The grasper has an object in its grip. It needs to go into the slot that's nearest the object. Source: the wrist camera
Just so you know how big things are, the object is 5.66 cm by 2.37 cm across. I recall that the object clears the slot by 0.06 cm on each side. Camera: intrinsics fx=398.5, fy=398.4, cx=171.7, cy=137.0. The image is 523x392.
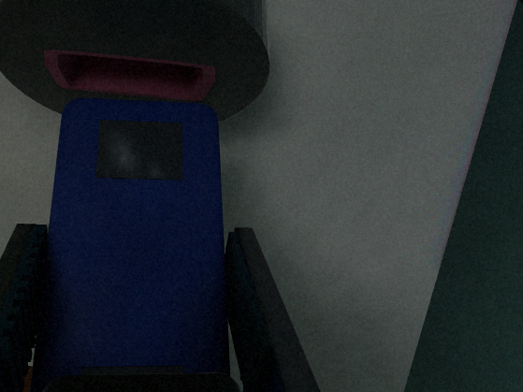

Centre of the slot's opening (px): (130, 77)
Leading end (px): (141, 109)
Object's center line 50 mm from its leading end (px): (136, 246)
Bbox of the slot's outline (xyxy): [57, 54, 202, 97]
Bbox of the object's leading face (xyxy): [72, 94, 207, 123]
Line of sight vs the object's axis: 64°
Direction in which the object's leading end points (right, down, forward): [0.00, -0.93, 0.37]
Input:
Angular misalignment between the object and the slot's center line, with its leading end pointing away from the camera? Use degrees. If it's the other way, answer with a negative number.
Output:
-1
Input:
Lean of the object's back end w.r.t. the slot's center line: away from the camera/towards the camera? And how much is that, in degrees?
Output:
Away, 1°
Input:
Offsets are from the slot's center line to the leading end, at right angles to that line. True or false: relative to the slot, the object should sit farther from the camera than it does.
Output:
True
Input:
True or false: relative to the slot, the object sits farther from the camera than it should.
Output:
False
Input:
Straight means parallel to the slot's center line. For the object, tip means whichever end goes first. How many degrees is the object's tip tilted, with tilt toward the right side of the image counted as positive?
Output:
-4°
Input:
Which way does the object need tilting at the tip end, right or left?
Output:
Right
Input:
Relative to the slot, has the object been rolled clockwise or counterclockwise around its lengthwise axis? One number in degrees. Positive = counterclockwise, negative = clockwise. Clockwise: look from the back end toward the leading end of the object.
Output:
-1
